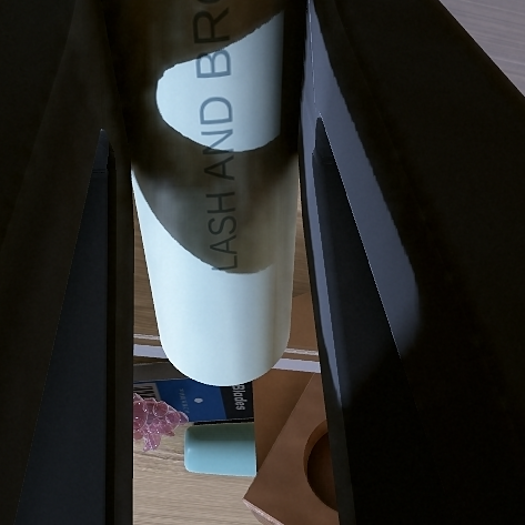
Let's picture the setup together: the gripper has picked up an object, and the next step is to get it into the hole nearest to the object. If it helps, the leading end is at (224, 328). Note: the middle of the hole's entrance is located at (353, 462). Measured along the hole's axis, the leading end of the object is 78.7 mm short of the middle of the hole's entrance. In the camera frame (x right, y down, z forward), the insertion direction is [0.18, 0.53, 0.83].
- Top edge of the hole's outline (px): (348, 412)
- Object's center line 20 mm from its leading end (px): (218, 228)
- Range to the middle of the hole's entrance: 16.6 cm
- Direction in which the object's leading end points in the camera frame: [0.04, 0.65, 0.76]
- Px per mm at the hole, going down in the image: 4.9
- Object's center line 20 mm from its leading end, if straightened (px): (191, 252)
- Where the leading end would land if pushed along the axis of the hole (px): (286, 469)
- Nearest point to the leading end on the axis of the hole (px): (340, 312)

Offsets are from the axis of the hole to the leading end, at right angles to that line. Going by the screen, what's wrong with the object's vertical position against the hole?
It's low

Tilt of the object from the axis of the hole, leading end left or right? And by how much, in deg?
8 degrees left

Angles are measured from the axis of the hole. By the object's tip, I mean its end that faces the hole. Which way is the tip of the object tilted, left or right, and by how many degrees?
Left, 8 degrees

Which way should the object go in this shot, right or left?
It should go right.

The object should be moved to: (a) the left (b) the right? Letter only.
b

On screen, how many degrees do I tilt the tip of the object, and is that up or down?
8°, up

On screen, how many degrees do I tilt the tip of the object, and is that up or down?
8°, up
